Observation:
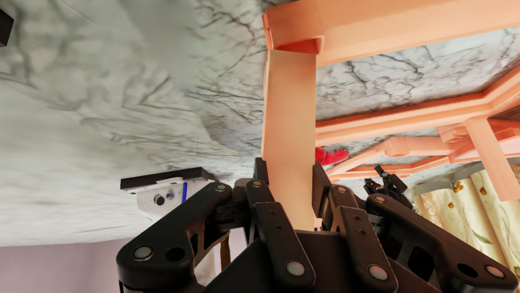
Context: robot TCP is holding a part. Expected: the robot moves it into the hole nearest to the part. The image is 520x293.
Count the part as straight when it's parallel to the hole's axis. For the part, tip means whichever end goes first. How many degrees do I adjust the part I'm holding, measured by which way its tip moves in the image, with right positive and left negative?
-12°
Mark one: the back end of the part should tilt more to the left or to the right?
right
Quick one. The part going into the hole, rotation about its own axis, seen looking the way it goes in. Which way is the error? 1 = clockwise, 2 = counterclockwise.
1
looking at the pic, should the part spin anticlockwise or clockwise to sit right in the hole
anticlockwise
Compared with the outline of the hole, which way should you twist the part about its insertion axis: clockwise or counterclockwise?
Twist it counterclockwise.
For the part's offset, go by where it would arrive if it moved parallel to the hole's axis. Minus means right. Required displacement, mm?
-8 mm
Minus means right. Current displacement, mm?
8 mm
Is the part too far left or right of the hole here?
left
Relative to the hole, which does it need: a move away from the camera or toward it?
away
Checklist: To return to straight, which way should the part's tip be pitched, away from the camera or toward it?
The tip should be pitched 3° away from the camera.
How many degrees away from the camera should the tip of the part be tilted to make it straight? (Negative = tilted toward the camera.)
3°
